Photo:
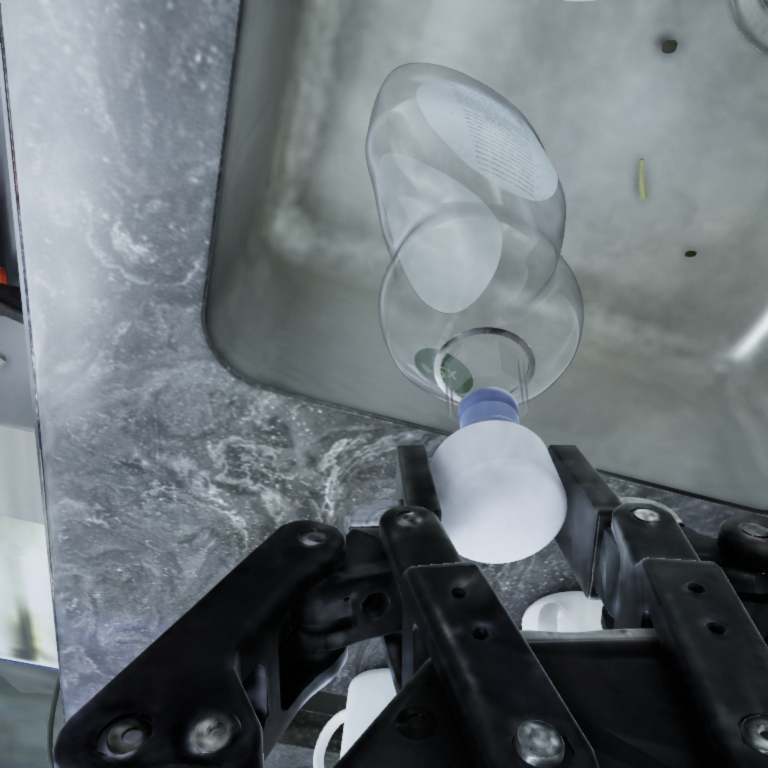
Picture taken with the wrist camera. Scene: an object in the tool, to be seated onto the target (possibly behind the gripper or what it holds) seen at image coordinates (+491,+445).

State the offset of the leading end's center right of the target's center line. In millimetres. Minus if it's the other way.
-1
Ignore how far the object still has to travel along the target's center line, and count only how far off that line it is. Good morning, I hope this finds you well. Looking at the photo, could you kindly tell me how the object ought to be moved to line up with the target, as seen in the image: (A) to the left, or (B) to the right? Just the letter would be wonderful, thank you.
B
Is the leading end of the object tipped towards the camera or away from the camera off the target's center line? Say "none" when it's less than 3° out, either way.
Away
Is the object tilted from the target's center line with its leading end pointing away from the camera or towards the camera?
Away
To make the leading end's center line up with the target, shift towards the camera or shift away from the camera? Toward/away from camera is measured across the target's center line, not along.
Away
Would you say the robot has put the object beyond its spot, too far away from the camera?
No
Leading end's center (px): [489, 472]
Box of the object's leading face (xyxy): [428, 420, 550, 520]
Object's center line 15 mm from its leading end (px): [500, 509]
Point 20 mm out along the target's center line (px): [497, 503]
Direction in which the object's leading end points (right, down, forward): [-0.03, -0.46, 0.89]
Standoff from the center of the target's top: 13 mm
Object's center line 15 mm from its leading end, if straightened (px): [493, 519]
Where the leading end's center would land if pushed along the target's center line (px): [486, 436]
